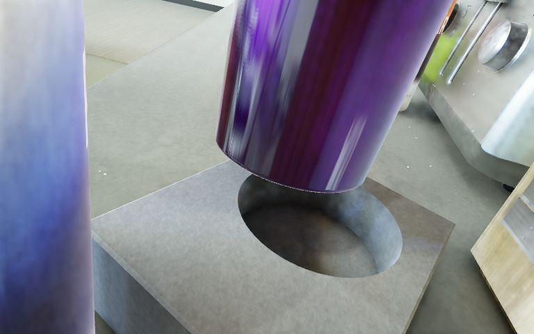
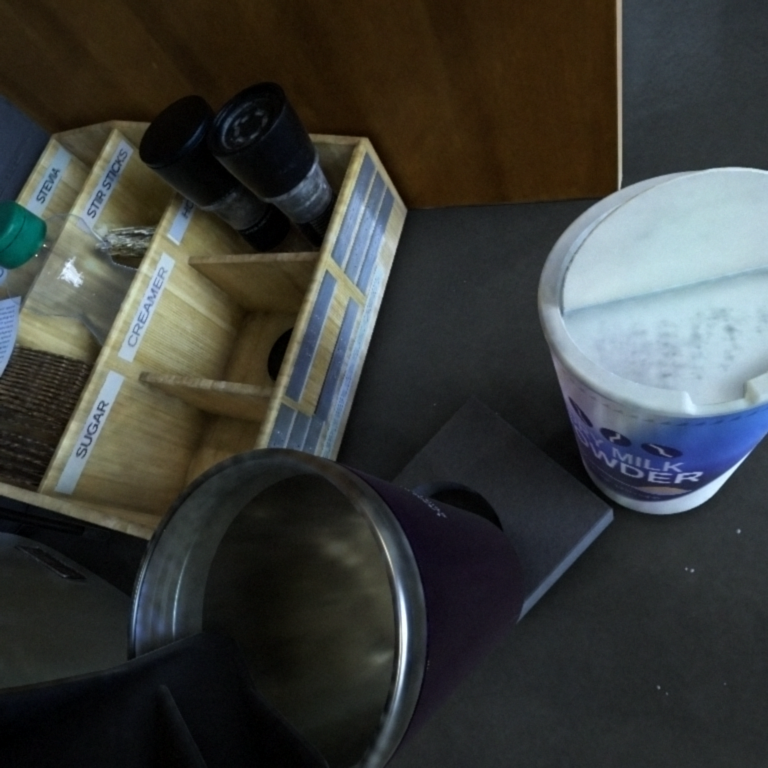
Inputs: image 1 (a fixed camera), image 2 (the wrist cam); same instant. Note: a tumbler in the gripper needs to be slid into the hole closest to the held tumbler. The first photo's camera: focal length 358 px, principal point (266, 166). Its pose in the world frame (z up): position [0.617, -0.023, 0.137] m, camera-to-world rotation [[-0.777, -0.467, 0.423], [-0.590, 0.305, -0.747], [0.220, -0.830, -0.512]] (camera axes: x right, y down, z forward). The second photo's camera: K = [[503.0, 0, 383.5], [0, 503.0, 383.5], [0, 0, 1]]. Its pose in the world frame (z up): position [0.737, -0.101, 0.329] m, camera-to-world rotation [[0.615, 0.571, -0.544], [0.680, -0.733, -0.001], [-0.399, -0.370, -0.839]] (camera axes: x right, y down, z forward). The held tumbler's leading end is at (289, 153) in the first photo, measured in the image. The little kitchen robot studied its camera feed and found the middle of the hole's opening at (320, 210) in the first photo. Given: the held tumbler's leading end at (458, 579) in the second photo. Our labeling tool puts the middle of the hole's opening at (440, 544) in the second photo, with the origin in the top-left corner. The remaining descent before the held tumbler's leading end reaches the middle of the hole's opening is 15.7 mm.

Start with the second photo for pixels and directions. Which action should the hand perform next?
Swing the tumbler's back end 6 degrees up in the image, pivoting on its leading end. Shift the tumbler 14.8 mm up in the image and 17.7 mm away from the camera. Then guide it straight in.
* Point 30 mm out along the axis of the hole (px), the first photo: (343, 150)
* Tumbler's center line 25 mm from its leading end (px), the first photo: (306, 98)
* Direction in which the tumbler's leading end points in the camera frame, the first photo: [-0.25, 0.87, 0.41]
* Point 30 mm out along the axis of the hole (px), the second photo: (422, 538)
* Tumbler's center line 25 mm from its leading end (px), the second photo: (441, 582)
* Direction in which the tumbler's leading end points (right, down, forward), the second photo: [0.44, 0.27, 0.85]
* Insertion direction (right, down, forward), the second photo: [0.40, 0.37, 0.84]
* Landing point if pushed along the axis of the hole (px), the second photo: (466, 580)
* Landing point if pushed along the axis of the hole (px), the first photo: (281, 182)
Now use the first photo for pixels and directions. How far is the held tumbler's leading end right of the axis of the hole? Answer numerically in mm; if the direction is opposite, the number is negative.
-20.2
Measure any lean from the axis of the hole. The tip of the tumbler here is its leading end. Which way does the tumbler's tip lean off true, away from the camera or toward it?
Toward
